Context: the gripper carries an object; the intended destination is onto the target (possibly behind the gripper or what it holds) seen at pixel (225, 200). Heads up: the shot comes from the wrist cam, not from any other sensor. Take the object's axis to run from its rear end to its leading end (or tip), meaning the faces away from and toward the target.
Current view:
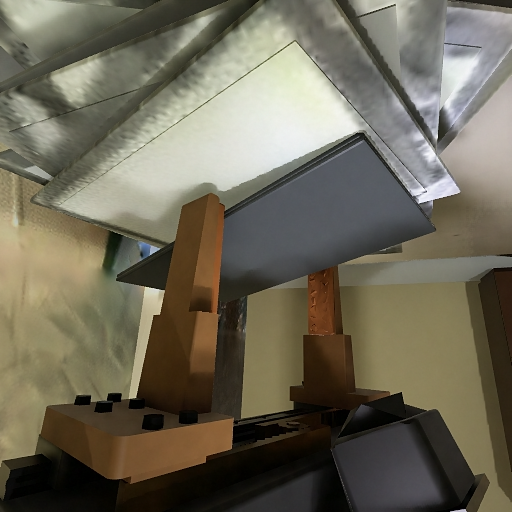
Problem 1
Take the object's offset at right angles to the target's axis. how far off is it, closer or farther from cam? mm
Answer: farther, 24.6 mm

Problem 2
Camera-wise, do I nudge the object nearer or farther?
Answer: nearer

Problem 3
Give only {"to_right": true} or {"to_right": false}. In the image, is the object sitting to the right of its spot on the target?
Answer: {"to_right": true}

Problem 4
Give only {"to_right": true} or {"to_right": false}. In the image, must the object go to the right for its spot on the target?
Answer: {"to_right": false}

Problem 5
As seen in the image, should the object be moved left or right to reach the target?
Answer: Left

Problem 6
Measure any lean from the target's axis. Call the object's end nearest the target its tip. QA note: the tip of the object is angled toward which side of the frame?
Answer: Left

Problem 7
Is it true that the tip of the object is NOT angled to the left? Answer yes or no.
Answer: no

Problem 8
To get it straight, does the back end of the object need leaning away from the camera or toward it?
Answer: Away from the camera

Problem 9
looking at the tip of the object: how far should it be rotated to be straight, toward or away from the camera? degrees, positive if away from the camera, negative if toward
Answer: -7°

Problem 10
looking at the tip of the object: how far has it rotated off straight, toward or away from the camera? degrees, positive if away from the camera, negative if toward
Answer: +7°
